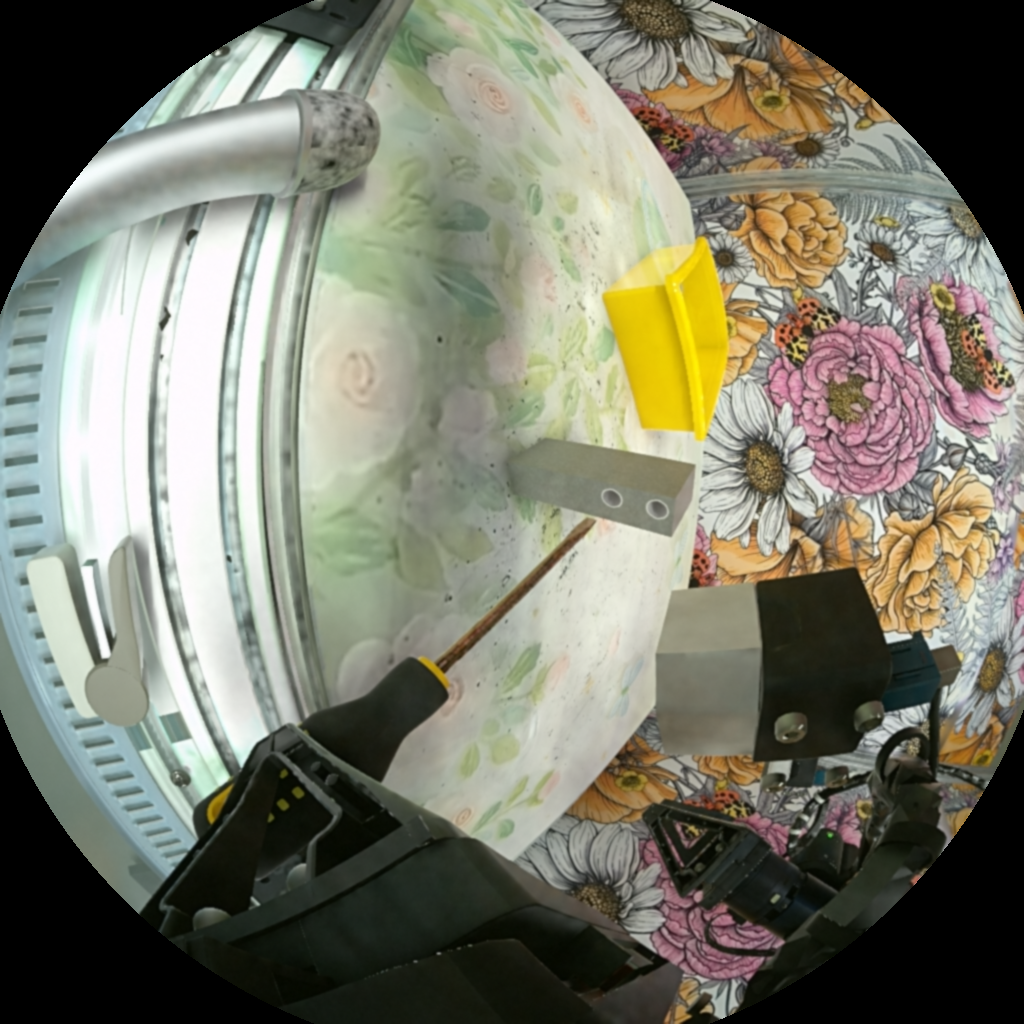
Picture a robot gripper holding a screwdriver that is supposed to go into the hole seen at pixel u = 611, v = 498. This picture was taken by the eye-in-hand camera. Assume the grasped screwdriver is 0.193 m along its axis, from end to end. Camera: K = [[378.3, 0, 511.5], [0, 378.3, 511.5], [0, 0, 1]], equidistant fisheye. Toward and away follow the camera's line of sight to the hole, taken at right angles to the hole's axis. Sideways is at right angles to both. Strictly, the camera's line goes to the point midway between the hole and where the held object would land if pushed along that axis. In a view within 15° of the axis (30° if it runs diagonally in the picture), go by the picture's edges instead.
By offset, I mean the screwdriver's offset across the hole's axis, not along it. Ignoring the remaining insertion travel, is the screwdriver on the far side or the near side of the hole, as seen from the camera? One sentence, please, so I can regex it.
It is on the near side.
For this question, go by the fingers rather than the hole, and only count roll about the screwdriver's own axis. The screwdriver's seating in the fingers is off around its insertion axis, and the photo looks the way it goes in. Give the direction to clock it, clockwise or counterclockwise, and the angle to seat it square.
counterclockwise, 17.7°
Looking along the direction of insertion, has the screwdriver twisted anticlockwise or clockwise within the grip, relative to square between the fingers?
clockwise
